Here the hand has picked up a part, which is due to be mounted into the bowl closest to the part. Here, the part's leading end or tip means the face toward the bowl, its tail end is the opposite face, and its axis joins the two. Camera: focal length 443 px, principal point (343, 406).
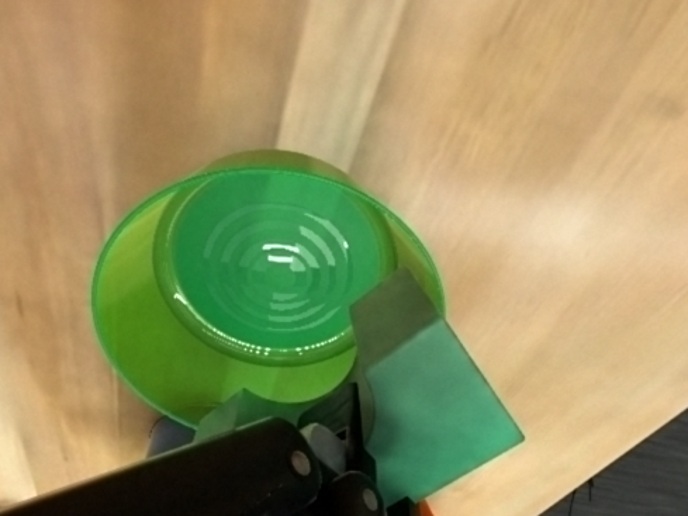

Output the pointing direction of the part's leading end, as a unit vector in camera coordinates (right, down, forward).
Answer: [-0.07, -0.54, 0.84]
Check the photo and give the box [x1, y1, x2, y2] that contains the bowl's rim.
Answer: [99, 173, 441, 443]
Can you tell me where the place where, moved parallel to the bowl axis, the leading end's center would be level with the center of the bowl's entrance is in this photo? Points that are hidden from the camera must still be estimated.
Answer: (329, 323)
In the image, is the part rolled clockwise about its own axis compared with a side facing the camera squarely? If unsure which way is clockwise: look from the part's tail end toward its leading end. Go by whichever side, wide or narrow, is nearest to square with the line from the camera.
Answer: No
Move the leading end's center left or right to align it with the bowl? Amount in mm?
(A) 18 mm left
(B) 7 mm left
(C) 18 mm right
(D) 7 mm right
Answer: A
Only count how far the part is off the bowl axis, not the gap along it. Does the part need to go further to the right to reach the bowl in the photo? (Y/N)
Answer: N
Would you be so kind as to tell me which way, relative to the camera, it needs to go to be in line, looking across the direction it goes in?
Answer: Away from the camera
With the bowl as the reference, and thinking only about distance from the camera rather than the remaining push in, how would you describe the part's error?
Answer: Closer to the camera than the target
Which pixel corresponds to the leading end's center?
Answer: (335, 392)
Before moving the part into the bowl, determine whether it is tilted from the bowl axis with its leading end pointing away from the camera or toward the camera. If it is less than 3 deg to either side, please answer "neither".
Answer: Away
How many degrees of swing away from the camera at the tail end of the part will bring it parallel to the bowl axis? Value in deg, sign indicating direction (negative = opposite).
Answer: 17
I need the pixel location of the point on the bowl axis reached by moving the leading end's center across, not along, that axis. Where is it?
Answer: (276, 415)
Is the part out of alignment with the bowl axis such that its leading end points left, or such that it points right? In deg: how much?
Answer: Right, 1 deg
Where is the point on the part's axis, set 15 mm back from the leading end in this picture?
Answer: (338, 421)
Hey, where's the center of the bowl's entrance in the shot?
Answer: (277, 346)
